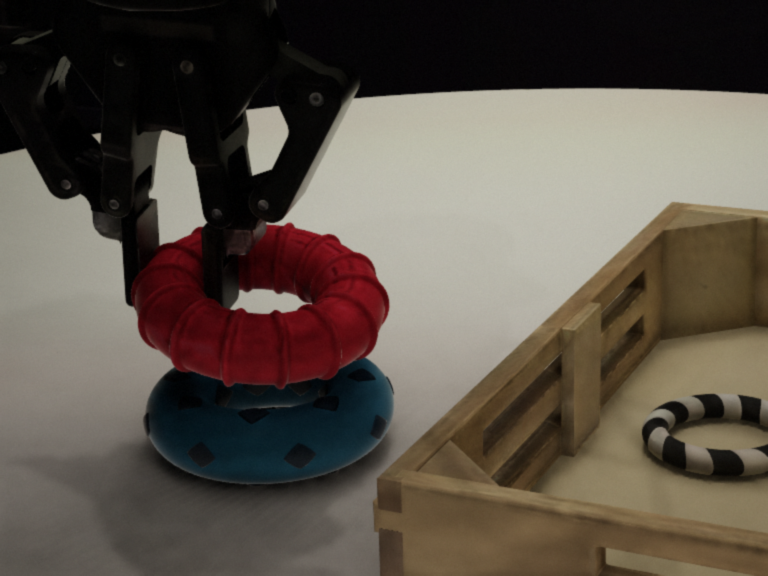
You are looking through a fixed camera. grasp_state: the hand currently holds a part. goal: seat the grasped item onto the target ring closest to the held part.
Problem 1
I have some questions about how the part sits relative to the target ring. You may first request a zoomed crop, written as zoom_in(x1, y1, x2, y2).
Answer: zoom_in(50, 160, 430, 540)
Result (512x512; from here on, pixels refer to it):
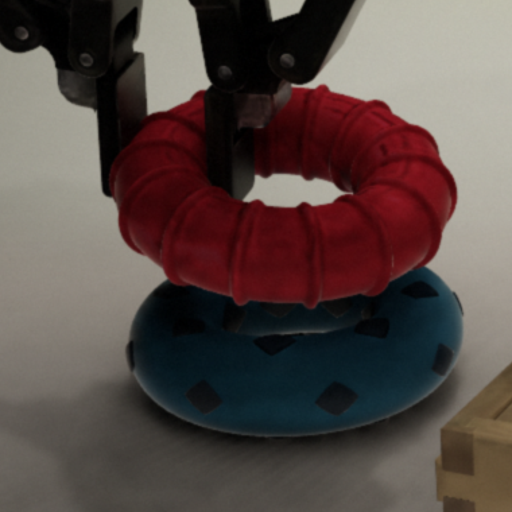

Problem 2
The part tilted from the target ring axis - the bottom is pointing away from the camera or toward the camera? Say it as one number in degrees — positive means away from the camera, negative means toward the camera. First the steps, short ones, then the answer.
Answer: If it were straight, the part would be seen about 69° from end-on
It's seen about 58° from end-on
Its back end leans 69 - 58 = 11° toward the camera, so its bottom points away from the camera
Final answer: 11

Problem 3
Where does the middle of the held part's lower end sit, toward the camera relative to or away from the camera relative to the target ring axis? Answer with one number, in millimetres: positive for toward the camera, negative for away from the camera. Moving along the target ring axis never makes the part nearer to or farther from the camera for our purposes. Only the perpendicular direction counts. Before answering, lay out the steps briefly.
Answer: Bottom at (281, 233), target ring at (293, 287)
Gap along the axis ≈ 17.9 mm
Pushed straight on, it lands at (286, 291)
Its miss has a component of 3.4 px toward the camera
Scale that way ≈ 1.33 px/mm
Offset = 3.4 / 1.33 = 2.6 mm
Final answer: 2.6

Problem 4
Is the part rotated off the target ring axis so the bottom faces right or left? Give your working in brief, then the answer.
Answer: Bottom at (281, 233)
20 mm back along its center line: (284, 172)
If it were straight, that would be at (277, 167)
The difference has a component of 6.9 px right
At about 3.57 px/mm, that's 6.9 / 3.57 = 1.9 mm
Its back end leans asin(1.9 / 20) = 5° that way, so its bottom points left
Final answer: Left

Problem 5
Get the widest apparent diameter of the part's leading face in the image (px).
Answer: 290 px

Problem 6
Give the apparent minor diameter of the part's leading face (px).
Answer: 149 px

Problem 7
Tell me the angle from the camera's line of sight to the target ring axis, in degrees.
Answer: 68°

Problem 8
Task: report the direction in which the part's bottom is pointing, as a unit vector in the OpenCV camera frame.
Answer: [-0.07, 0.86, 0.50]
